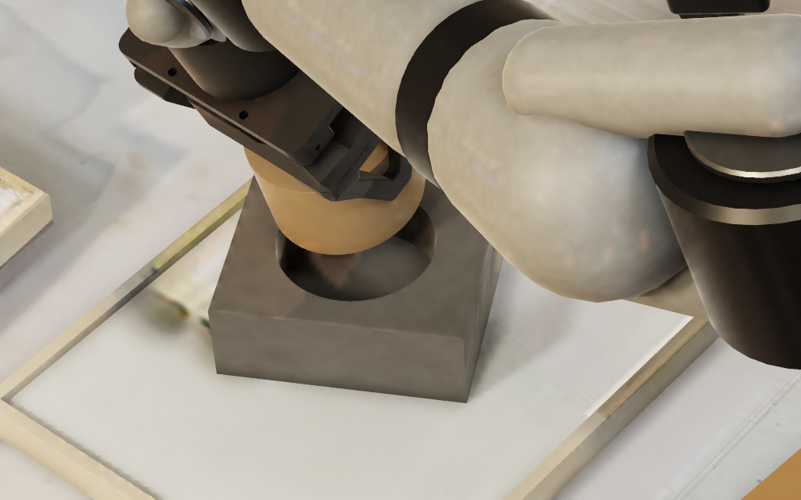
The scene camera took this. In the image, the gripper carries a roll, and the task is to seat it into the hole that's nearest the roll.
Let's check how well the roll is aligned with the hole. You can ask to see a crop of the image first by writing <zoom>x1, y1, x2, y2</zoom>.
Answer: <zoom>170, 70, 520, 420</zoom>
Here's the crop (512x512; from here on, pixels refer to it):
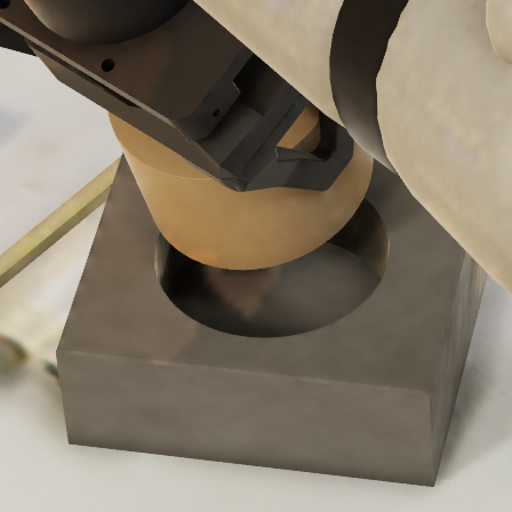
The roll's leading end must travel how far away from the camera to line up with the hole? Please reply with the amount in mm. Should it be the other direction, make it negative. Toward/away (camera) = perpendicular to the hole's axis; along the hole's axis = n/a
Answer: -19.3
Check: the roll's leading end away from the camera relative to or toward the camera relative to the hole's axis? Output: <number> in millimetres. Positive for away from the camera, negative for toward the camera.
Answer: +19.3
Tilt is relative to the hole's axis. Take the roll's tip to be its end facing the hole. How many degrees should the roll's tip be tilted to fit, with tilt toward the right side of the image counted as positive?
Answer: -10°
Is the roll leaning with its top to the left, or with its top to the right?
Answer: Top to the left
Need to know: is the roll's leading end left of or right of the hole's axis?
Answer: Left
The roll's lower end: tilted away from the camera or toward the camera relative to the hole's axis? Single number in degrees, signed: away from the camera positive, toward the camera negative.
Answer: +9
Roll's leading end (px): (260, 174)
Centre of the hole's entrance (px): (271, 252)
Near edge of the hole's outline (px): (279, 337)
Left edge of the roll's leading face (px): (148, 197)
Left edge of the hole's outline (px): (154, 262)
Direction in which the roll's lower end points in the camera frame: [0.22, 0.55, 0.81]
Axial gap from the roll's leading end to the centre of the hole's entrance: 13.2 mm
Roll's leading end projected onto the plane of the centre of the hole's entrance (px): (263, 206)
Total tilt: 14°
